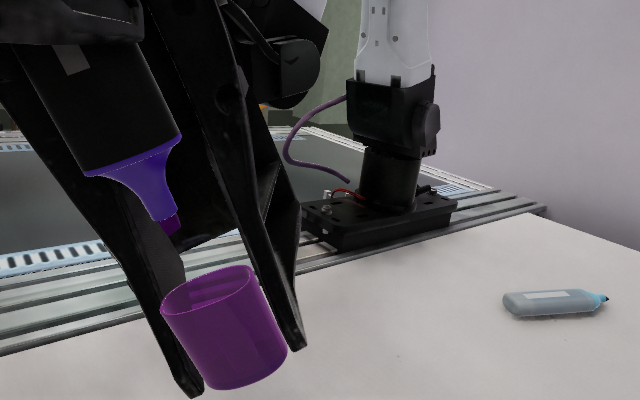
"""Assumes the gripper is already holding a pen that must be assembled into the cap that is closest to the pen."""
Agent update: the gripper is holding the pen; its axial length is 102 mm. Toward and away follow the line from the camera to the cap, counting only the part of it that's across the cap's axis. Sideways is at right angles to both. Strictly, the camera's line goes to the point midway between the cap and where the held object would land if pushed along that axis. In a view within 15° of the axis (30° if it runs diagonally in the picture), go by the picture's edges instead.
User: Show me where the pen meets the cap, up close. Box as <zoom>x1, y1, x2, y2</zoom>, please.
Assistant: <zoom>50, 130, 310, 390</zoom>
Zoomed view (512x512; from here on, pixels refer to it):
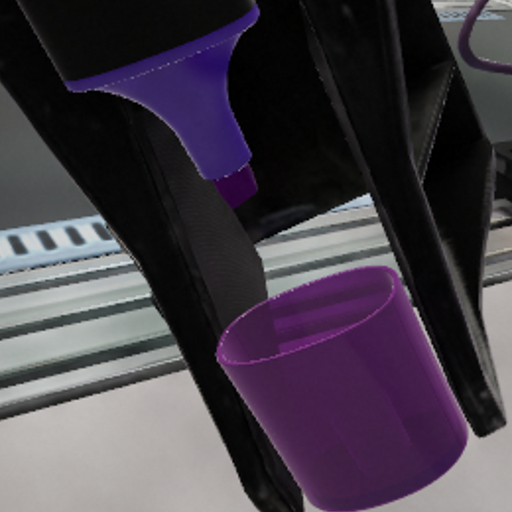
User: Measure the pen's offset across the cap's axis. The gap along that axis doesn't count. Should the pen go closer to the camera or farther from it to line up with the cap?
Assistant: Closer
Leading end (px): x=246, y=203
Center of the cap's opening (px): x=307, y=313
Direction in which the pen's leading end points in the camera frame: [0.30, 0.85, 0.43]
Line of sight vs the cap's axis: 60 deg
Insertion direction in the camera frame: [0.31, 0.84, 0.44]
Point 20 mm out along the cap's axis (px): x=242, y=195
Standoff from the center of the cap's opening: 11 mm
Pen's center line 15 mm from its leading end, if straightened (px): x=199, y=119
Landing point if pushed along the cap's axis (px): x=277, y=260
